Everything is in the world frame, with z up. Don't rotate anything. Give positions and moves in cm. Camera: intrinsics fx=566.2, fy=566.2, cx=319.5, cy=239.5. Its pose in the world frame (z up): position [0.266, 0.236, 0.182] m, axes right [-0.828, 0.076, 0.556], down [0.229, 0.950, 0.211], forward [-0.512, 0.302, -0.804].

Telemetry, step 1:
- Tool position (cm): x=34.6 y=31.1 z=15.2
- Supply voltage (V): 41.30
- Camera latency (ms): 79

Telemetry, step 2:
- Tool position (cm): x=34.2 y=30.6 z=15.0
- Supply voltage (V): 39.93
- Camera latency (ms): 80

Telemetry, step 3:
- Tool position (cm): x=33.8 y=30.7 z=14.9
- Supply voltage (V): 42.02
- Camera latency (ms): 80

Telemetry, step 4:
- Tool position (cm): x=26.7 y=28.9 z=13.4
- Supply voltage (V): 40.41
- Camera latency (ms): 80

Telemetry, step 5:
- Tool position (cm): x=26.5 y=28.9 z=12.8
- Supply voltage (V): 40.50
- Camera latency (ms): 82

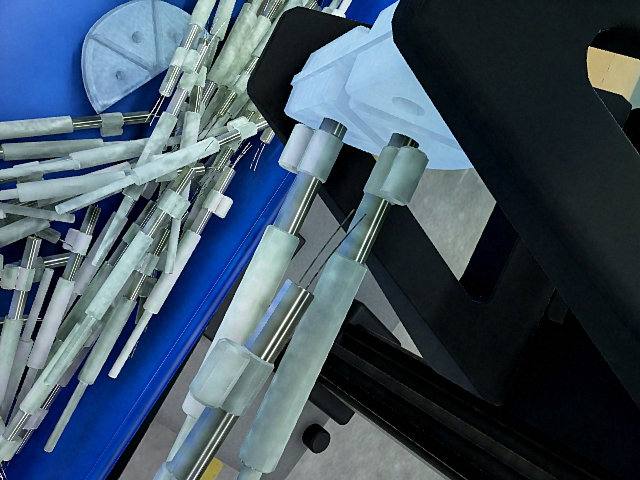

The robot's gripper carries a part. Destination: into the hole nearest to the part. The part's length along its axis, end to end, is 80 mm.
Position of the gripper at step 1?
x=34.6 y=31.1 z=15.2
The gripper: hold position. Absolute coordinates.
x=26.5 y=28.9 z=12.8
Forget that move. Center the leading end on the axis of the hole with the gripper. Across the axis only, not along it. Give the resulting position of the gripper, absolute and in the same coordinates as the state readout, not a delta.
x=26.7 y=28.8 z=13.1
